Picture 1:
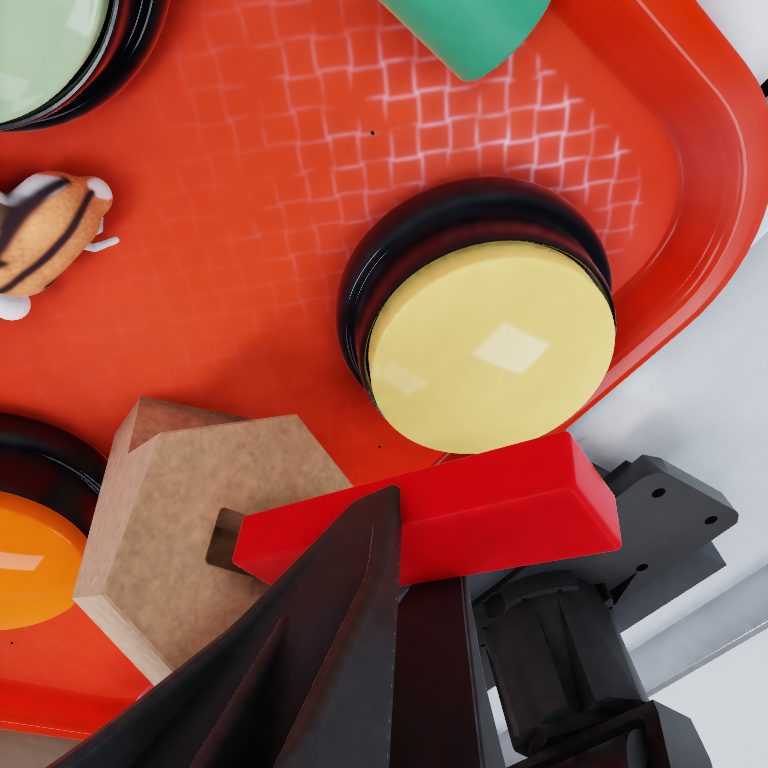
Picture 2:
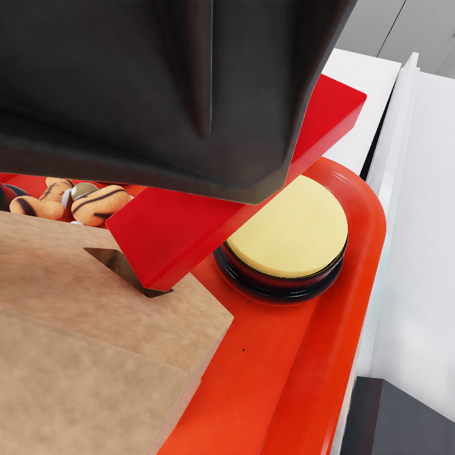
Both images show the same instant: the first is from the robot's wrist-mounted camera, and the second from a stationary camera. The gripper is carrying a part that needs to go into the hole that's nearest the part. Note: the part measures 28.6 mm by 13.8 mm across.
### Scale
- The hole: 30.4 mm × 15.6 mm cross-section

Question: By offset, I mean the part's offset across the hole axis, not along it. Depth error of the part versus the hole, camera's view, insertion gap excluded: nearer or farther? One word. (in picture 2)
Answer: nearer

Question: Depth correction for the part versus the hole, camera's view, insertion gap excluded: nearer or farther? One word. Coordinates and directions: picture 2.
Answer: farther

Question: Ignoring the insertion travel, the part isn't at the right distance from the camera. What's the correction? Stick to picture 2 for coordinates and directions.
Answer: Move it farther from the camera.

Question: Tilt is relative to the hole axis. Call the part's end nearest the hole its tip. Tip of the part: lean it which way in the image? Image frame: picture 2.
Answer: Right

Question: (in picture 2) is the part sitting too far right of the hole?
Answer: no

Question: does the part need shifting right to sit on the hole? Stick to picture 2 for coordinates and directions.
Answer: yes

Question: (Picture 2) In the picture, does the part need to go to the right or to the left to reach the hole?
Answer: It needs to go to the right.
